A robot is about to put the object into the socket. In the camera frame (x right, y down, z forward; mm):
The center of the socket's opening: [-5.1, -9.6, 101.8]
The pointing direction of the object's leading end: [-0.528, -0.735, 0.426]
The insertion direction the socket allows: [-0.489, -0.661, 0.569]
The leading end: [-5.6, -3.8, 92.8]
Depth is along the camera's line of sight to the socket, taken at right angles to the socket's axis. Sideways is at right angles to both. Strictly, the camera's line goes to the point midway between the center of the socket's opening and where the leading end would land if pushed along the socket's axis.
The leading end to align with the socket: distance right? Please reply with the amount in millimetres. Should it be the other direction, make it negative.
+3.9

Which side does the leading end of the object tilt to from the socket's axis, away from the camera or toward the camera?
toward

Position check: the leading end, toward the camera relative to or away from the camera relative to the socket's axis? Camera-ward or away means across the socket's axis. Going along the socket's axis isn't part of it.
toward
